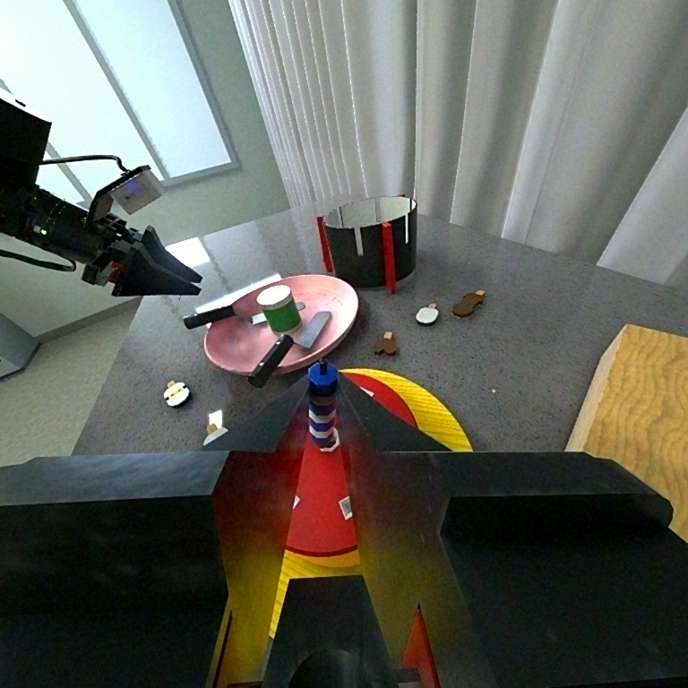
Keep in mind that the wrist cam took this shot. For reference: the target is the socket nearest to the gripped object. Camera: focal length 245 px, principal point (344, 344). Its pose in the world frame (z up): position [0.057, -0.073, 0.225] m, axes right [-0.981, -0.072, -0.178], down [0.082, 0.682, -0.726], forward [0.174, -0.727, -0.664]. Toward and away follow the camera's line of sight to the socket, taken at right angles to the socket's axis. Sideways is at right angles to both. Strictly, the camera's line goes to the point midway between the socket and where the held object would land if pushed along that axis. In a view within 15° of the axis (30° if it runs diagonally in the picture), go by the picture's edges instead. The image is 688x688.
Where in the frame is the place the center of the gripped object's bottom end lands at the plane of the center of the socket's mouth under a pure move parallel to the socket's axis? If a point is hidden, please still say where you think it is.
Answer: (322, 445)

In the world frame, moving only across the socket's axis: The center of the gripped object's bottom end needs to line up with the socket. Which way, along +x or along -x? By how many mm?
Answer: 3.3 mm -x

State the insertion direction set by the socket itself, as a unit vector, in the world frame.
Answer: [0.00, 0.00, -1.00]

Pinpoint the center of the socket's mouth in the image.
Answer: (328, 439)

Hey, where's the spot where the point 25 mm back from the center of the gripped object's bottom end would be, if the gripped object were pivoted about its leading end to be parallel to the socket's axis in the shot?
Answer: (309, 421)

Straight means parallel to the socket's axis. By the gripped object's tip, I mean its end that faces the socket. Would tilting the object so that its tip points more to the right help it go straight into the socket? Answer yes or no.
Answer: yes

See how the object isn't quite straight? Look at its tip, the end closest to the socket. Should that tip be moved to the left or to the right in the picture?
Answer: Right

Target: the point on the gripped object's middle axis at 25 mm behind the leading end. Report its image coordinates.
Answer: (322, 420)

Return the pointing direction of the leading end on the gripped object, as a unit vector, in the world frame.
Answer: [0.25, 0.03, -0.97]

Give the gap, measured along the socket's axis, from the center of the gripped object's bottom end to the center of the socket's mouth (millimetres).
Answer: 1.7

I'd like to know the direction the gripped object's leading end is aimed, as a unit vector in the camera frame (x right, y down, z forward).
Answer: [-0.07, 0.74, 0.67]

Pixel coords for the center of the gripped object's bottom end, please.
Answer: (321, 444)

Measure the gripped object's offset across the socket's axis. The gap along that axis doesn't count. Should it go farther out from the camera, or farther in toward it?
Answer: Farther out from the camera, 1.4 mm.

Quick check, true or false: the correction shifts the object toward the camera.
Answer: False

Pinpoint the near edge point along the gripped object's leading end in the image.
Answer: (323, 449)
